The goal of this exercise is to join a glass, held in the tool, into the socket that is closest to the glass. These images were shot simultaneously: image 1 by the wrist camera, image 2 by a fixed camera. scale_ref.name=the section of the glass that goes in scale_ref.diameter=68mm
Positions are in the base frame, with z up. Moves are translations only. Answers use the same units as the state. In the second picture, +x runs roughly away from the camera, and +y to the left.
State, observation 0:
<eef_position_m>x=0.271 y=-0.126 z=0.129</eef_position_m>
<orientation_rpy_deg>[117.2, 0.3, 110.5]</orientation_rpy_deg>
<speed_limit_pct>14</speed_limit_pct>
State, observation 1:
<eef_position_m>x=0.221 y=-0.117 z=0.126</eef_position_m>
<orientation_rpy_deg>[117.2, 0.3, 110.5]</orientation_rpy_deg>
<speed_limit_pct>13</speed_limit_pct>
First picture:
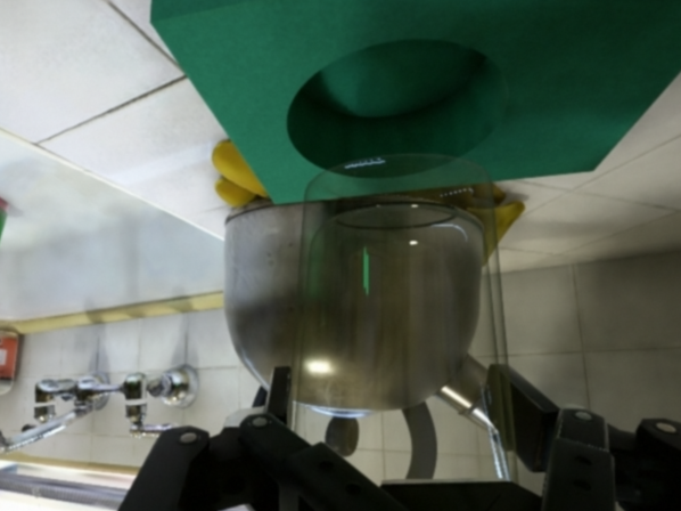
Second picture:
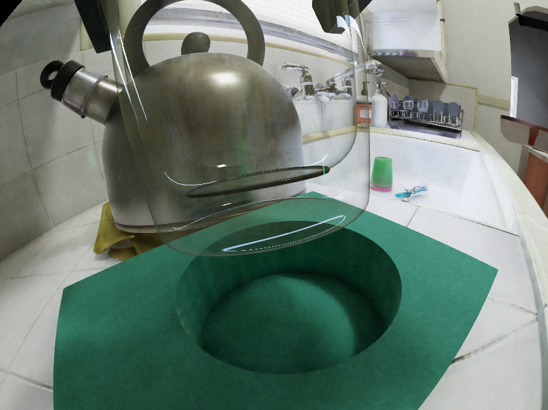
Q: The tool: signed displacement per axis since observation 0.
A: x=-0.050 y=0.009 z=-0.003

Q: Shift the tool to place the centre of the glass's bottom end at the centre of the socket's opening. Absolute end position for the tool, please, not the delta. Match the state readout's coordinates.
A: x=0.213 y=-0.122 z=0.111
